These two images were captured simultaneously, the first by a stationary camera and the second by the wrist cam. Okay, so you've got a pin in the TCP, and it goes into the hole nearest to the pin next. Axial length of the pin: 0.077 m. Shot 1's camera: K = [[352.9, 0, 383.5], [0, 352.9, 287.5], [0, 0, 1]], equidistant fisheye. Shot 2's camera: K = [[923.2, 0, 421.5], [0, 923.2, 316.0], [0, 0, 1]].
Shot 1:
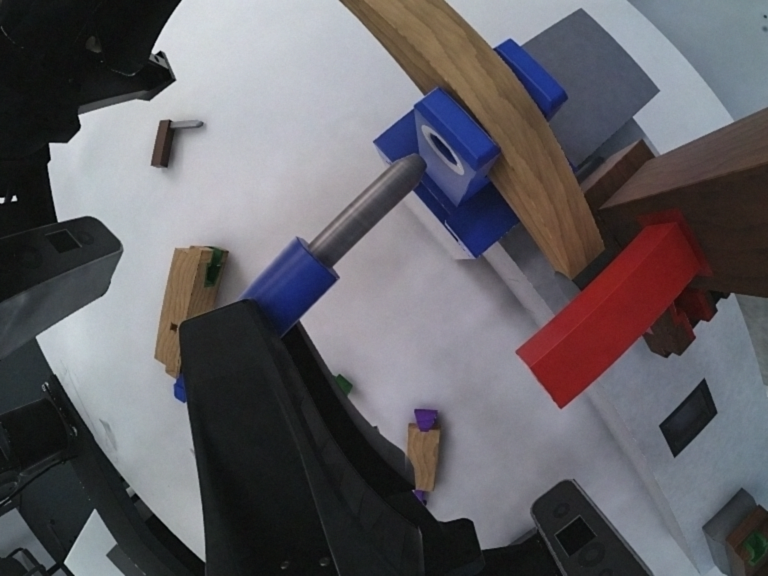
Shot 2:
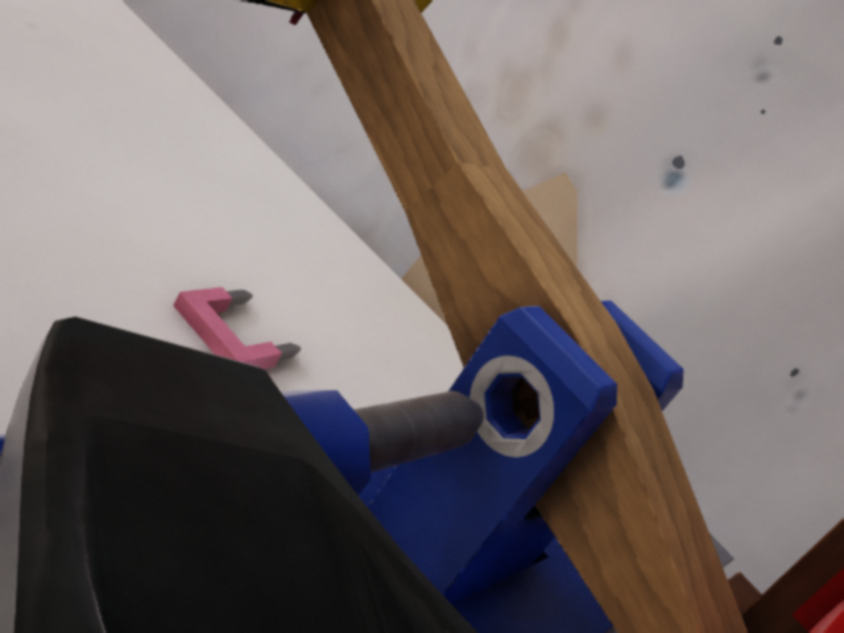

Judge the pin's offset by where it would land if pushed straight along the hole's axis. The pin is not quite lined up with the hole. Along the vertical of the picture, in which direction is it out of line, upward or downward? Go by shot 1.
Upward

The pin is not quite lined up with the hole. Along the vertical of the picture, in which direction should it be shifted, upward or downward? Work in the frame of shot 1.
Downward

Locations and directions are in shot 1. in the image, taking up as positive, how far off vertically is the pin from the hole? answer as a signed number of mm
+1.4 mm

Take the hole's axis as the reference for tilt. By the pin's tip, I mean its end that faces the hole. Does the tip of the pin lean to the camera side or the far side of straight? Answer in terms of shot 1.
It leans to the far side, by 7°.

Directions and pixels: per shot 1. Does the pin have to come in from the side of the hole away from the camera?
Yes

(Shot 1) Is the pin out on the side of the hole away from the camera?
Yes

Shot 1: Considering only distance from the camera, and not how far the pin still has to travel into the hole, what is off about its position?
It is too far from the camera

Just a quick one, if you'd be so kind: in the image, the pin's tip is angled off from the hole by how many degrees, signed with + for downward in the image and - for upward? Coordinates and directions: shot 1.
-3°

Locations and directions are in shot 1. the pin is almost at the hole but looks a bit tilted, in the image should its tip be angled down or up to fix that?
its tip should be angled down.

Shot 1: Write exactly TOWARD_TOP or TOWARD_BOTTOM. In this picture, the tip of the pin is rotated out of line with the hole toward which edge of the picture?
TOWARD_TOP
